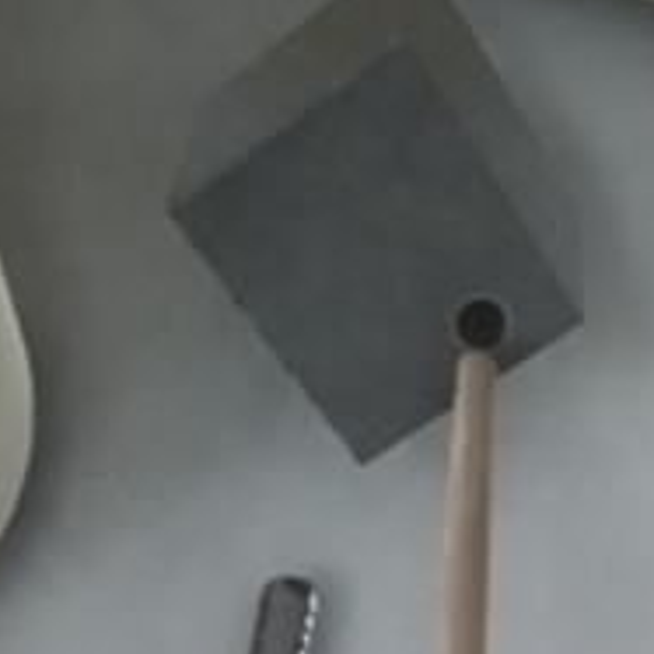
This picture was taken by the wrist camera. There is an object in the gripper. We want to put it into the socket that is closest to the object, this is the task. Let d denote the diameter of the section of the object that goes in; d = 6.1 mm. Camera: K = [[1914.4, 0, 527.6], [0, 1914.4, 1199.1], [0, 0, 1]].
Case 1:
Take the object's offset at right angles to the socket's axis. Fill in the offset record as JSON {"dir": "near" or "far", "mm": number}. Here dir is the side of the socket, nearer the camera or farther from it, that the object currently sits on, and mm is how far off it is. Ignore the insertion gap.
{"dir": "far", "mm": 4.0}
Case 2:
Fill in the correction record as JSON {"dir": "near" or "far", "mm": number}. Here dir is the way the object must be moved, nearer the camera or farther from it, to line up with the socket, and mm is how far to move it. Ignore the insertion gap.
{"dir": "near", "mm": 4.0}
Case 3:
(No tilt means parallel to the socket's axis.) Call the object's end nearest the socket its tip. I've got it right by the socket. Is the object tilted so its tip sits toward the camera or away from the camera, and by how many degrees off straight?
Tip toward the camera, 13°
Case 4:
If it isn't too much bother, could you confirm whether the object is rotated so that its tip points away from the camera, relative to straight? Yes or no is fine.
No
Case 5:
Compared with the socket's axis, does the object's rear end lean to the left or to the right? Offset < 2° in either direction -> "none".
none
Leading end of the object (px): (477, 363)
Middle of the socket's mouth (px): (481, 324)
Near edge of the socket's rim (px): (482, 298)
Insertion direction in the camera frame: [0.00, -0.75, 0.66]
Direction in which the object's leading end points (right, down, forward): [0.03, -0.88, 0.47]
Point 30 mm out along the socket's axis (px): (477, 424)
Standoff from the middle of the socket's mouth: 3.7 mm
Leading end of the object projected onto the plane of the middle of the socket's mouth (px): (478, 351)
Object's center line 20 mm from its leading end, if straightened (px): (475, 429)
